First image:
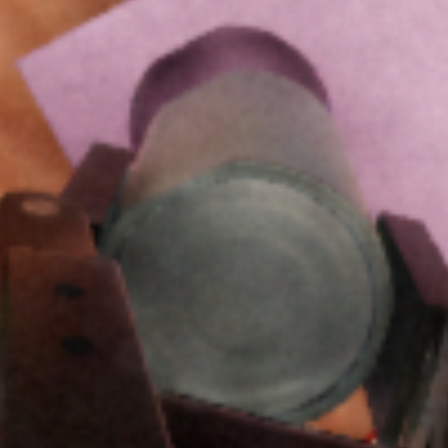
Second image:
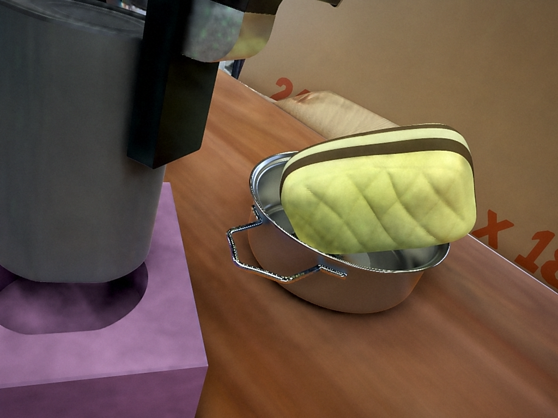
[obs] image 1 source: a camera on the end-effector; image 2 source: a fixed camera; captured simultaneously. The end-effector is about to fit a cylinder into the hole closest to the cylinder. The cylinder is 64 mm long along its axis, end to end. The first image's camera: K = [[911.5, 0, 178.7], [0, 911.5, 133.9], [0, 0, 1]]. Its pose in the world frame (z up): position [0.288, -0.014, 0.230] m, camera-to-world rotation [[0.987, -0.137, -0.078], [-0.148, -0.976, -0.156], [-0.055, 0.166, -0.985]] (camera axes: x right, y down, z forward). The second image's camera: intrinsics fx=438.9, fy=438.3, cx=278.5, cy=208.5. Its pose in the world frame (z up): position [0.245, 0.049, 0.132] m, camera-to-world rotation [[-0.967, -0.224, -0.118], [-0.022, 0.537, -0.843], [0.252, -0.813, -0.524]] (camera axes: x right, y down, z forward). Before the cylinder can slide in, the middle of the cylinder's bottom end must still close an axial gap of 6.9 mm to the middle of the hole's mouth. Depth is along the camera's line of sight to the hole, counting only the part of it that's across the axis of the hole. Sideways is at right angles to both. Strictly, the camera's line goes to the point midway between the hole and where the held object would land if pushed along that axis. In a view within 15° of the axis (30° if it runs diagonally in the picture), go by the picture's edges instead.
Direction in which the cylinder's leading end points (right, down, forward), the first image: [0.07, -0.27, 0.96]
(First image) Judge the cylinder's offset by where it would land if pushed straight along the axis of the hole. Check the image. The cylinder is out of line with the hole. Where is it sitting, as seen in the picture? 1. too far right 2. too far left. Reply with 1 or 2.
1
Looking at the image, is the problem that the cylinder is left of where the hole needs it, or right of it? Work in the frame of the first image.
It's right of it.
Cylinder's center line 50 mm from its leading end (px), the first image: (241, 266)
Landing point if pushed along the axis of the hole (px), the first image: (242, 162)
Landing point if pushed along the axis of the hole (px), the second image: (74, 257)
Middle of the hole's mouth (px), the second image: (68, 276)
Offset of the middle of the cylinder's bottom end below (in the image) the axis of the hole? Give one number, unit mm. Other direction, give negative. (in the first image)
7.5
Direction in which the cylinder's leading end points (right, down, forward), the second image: [-0.28, 0.86, 0.43]
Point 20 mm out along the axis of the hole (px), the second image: (68, 220)
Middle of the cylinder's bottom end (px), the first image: (242, 168)
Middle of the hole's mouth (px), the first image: (229, 127)
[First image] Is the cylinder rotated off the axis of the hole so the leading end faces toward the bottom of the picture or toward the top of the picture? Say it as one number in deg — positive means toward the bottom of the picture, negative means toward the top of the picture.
-6
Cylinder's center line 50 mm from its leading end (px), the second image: (91, 70)
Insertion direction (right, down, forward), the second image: [-0.25, 0.81, 0.52]
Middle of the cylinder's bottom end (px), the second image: (74, 239)
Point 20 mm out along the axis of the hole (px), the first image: (229, 144)
